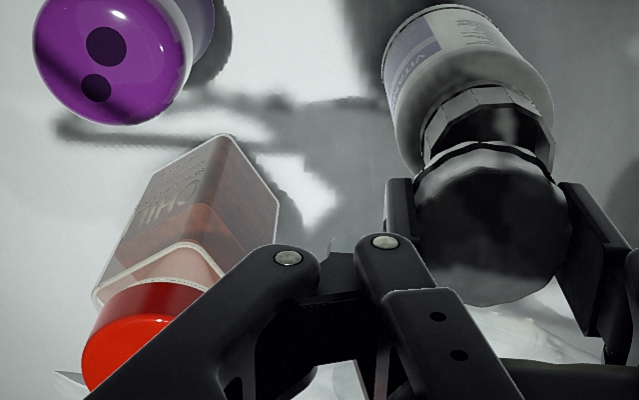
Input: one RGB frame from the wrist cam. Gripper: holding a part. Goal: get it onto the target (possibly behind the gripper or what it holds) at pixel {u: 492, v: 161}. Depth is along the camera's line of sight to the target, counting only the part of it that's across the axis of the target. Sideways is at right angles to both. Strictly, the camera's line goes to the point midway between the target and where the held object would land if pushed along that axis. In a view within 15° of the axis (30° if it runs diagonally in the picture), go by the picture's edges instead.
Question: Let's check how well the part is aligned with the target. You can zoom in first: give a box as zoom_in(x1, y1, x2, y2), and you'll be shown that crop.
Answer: zoom_in(280, 10, 610, 340)
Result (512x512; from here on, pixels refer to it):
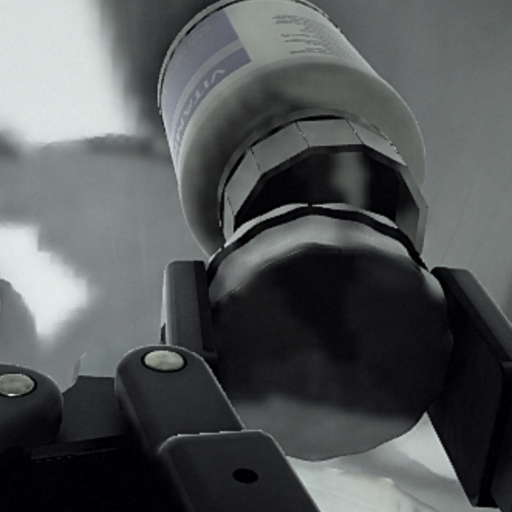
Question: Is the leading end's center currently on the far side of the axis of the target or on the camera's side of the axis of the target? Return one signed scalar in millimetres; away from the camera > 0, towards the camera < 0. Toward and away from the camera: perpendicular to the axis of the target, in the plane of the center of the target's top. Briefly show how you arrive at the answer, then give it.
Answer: Leading end at [310, 314], target at [329, 235]
Gap along the axis ≈ 12.1 mm
Pushed straight on, it lands at [296, 279]
Its miss has a component of 27.0 px away from the camera
Scale that way ≈ 4.93 px/mm
Offset = 27.0 / 4.93 = 5.5 mm
Final answer: 5.5
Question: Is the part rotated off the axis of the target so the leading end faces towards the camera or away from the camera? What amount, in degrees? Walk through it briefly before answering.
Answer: If it were straight, the part would be seen about 34° from end-on
It's seen about 28° from end-on
Its rear end leans 34 - 28 = 6° towards the camera, so its leading end points away from the camera
Final answer: away, 6°
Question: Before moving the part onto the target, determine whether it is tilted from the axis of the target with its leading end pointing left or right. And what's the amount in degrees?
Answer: right, 1°
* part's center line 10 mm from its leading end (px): [320, 343]
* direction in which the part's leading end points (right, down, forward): [0.06, -0.43, 0.90]
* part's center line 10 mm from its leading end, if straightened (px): [324, 347]
